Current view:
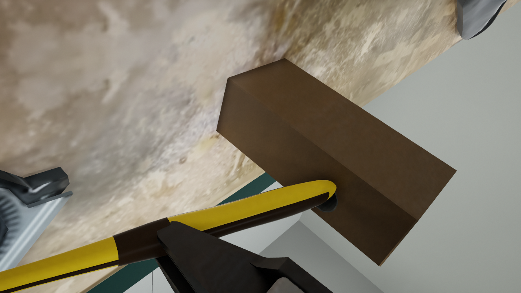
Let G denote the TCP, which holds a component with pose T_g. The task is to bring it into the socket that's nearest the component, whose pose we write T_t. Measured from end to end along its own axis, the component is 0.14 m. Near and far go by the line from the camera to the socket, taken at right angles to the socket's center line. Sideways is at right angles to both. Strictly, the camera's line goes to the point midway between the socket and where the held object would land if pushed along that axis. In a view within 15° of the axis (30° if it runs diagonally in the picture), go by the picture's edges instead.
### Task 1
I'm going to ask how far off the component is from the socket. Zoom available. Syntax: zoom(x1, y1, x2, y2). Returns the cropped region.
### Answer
zoom(230, 110, 380, 260)
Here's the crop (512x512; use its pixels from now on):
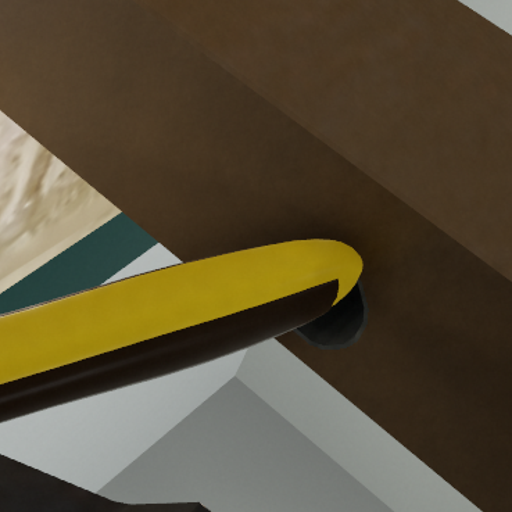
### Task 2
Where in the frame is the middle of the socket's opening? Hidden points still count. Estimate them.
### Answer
[320, 299]
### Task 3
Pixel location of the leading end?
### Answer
[353, 266]
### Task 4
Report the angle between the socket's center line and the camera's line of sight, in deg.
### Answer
45
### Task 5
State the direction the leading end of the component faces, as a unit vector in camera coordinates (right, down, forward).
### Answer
[0.84, -0.16, 0.51]
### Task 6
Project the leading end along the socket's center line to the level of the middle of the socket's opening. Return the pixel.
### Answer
[363, 258]
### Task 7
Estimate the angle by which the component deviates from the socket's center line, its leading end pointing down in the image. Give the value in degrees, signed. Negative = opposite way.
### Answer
18
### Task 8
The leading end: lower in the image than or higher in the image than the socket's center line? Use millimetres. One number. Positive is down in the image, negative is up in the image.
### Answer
-0.5
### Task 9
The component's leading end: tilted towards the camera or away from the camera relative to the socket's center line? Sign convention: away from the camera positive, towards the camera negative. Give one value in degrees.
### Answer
-5
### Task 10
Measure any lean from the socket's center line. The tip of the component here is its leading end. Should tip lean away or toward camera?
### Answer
away
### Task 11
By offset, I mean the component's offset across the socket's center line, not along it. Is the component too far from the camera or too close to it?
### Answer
Too close to the camera, by 9.4 mm.
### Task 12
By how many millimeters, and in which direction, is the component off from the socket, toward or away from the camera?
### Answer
9.4 mm toward the camera
